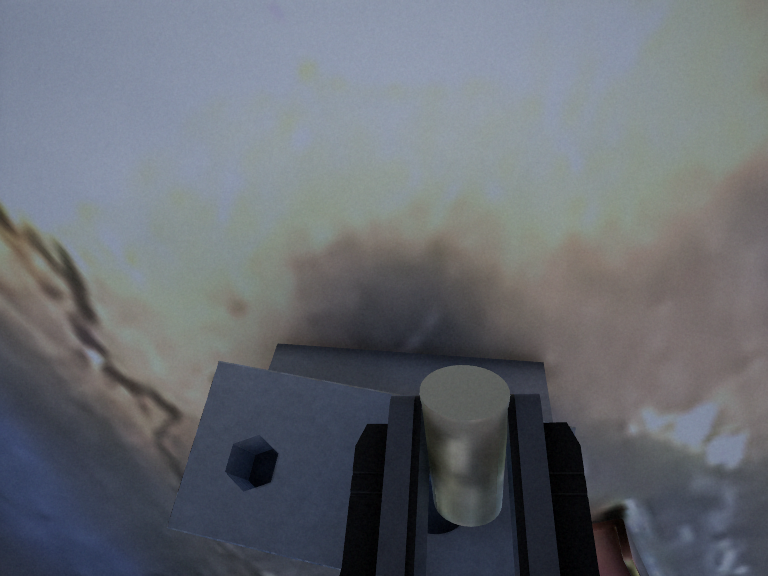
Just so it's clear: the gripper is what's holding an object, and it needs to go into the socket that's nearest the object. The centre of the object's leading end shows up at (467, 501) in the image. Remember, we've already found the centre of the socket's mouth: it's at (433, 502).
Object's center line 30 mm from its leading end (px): (465, 420)
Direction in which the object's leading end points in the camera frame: [0.09, 0.77, 0.63]

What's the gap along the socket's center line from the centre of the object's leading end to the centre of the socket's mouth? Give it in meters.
Unclear when looking along the axis: probably 0.028 to 0.049 m. A side view would settle it.
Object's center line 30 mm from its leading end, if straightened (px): (466, 489)
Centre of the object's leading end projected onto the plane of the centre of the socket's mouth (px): (468, 512)

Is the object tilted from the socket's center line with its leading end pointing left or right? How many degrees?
Left, 1.0°

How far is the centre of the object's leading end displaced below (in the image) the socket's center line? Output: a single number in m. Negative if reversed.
0.003

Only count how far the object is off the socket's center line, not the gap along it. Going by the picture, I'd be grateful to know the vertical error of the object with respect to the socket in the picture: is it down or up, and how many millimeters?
Down, 3 mm

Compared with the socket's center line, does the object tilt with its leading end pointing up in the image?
No

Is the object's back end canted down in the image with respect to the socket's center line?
No
